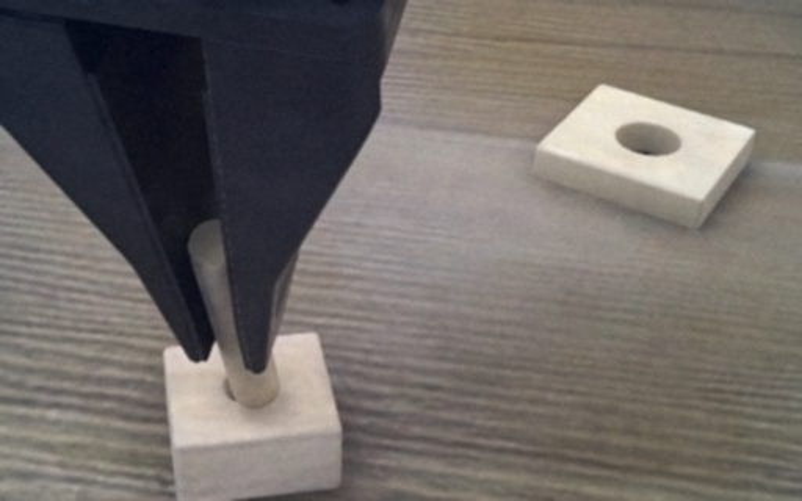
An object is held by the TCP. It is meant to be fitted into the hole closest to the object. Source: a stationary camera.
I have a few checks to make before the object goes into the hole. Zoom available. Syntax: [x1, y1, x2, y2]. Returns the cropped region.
[170, 320, 330, 480]
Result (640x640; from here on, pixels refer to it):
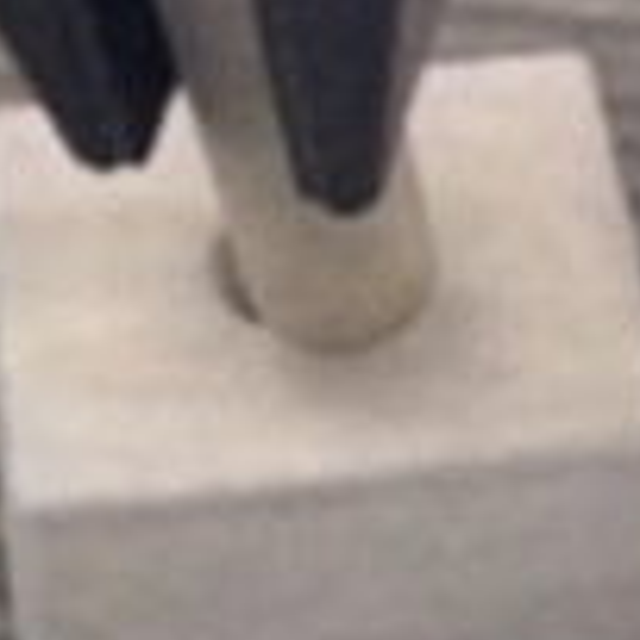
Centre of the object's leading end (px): [344, 275]
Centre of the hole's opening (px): [318, 257]
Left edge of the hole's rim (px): [212, 261]
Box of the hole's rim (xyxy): [213, 189, 424, 328]
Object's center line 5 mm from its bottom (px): [330, 224]
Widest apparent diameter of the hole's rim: 211 px
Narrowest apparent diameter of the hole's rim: 137 px
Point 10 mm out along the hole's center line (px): [314, 94]
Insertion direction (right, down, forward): [-0.05, 0.81, 0.58]
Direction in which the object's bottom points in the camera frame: [0.04, 0.56, 0.83]
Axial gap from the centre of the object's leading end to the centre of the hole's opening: 0.24 cm
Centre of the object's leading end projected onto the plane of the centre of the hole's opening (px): [345, 315]

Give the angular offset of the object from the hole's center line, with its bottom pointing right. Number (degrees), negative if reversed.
7

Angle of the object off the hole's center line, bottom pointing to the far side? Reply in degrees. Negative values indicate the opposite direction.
20

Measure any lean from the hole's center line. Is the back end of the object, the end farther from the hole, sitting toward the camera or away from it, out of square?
Toward the camera

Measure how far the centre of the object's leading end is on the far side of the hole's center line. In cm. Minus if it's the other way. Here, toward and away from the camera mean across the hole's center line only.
-0.41

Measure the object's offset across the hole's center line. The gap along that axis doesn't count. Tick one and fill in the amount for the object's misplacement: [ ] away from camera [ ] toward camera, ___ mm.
Toward camera, 4.1 mm
